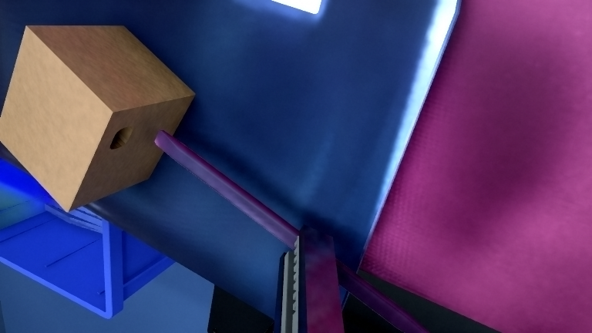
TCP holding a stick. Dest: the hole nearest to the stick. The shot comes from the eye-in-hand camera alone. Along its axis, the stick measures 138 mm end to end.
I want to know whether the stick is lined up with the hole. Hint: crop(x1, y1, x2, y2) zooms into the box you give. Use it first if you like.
crop(40, 70, 200, 230)
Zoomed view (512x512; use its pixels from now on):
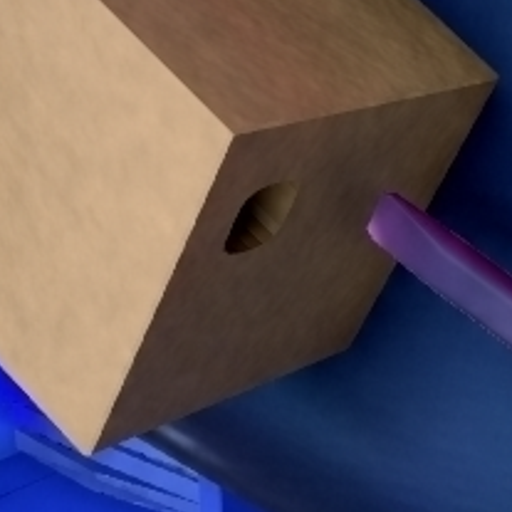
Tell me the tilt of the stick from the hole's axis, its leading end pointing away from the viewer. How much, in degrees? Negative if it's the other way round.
-1
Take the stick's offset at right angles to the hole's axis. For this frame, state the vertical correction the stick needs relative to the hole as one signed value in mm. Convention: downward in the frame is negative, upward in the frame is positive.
-10.5 mm
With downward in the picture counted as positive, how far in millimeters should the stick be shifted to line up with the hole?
+10.5 mm
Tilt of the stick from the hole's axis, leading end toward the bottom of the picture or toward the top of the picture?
down
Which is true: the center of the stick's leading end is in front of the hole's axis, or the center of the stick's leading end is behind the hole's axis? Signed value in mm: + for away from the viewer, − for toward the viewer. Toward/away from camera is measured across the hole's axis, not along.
-5.1
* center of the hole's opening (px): [261, 217]
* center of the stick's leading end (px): [376, 210]
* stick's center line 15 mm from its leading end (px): [470, 281]
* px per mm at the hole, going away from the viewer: 3.7
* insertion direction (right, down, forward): [-0.72, -0.68, 0.15]
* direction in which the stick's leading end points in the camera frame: [-0.80, -0.59, 0.10]
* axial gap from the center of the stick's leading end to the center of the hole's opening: 11.8 mm
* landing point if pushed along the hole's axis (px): [312, 147]
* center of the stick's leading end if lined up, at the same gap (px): [324, 280]
